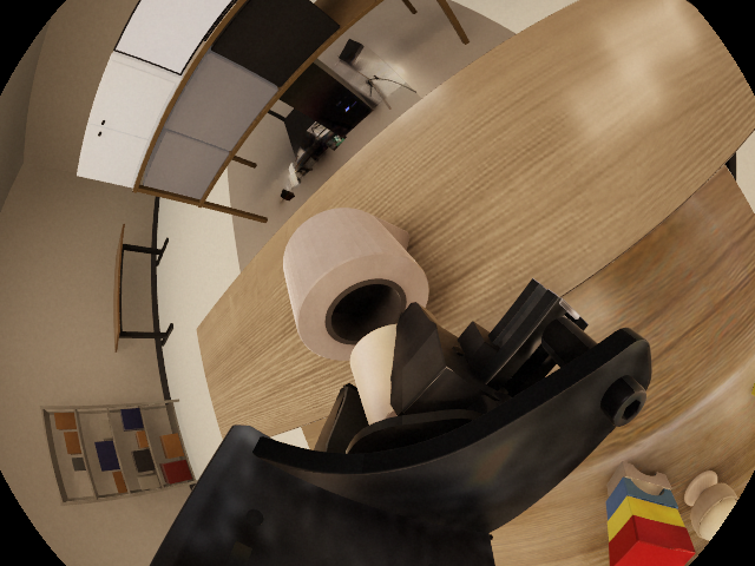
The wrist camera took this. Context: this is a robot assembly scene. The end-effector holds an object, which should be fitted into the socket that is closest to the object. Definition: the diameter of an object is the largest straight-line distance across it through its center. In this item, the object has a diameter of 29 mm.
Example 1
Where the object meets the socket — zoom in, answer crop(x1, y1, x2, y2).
crop(310, 250, 470, 410)
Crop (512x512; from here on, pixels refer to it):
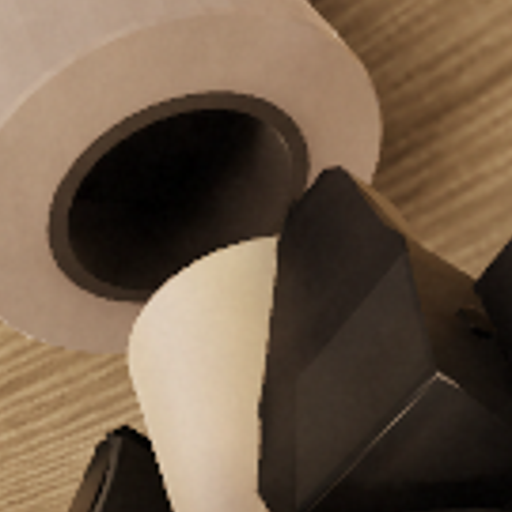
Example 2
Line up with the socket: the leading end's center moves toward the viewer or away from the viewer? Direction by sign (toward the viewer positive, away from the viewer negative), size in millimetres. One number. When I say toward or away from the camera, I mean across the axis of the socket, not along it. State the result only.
2.4
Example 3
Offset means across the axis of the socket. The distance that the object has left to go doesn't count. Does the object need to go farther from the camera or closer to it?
Closer to the camera, by 2.4 mm.
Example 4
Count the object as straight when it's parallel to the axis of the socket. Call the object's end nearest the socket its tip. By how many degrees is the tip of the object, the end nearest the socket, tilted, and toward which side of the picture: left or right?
3° to the right
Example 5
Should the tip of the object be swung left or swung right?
It should be swung left.
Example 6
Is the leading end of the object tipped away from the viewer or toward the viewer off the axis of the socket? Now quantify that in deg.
6 degrees away
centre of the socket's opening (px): [183, 206]
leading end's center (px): [251, 331]
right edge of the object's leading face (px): [366, 275]
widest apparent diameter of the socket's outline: 239 px
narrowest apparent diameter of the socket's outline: 162 px
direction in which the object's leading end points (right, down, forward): [-0.28, -0.52, 0.81]
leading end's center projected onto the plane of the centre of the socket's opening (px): [190, 217]
